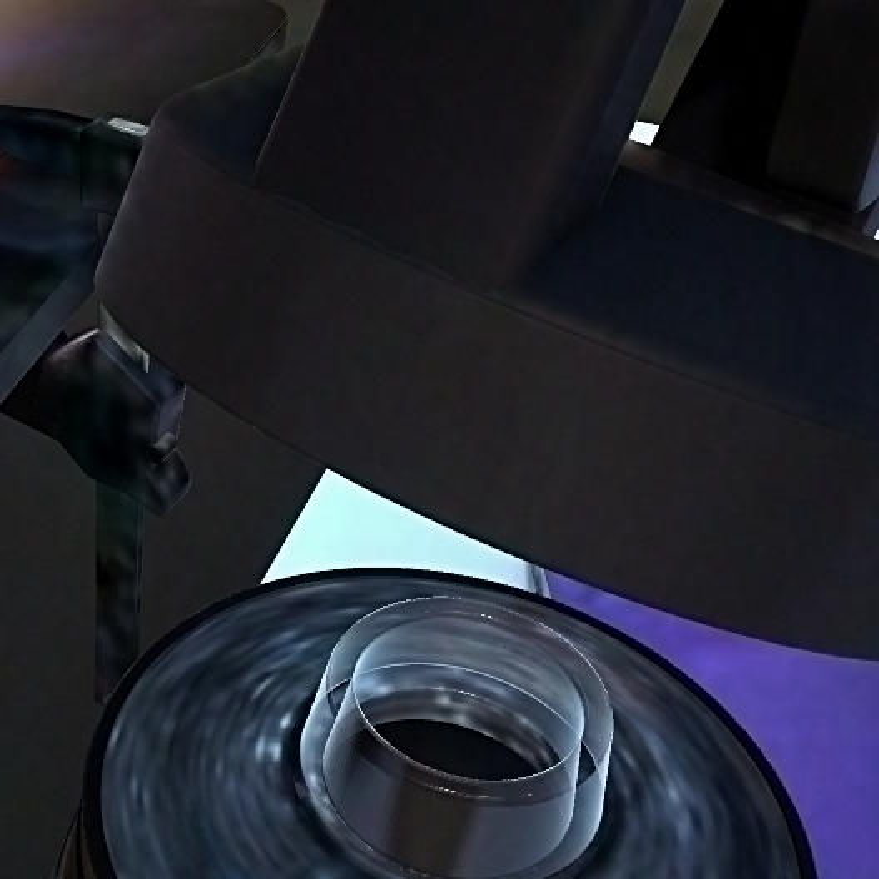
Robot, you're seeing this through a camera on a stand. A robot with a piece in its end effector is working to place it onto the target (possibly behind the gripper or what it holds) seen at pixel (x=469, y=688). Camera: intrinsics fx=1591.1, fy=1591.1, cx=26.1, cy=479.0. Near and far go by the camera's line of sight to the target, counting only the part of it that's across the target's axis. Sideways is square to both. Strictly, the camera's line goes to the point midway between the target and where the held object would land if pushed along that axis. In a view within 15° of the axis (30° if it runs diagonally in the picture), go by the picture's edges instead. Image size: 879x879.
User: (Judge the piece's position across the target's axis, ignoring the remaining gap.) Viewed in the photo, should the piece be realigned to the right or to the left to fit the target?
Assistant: Right
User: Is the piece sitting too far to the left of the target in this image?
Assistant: Yes
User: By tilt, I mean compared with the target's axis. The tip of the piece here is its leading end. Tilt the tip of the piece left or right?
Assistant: Right
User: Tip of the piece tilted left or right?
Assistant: Left
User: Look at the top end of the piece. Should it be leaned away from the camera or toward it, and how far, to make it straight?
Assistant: Toward the camera, 23.5 degrees
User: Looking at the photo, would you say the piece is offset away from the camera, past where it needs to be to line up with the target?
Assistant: No
